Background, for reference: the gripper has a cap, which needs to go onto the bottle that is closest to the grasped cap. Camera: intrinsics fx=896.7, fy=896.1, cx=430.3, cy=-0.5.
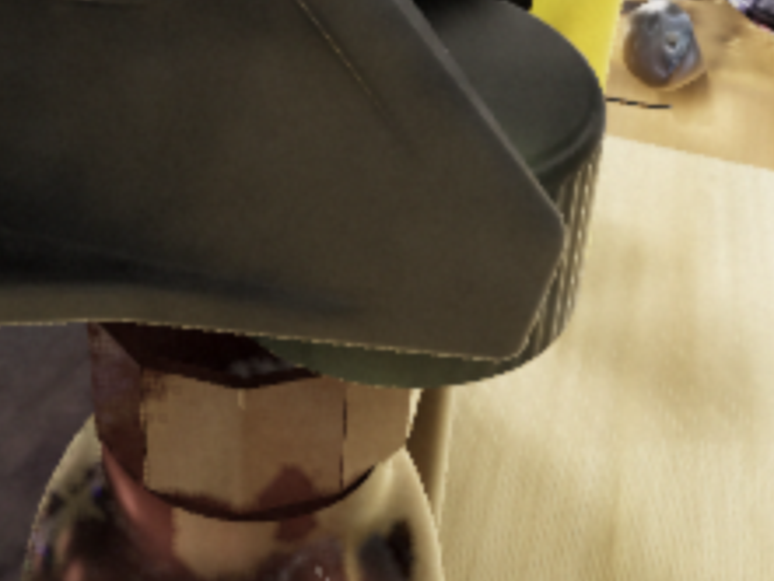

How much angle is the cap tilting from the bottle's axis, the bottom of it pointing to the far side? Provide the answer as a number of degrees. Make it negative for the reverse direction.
0.3
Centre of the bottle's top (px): [266, 251]
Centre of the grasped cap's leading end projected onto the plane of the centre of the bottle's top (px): [394, 260]

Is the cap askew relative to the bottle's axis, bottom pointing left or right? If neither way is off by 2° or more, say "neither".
neither
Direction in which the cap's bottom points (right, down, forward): [-0.07, 0.91, 0.40]
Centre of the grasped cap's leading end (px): [397, 234]
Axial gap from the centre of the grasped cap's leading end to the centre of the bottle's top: 3.2 mm
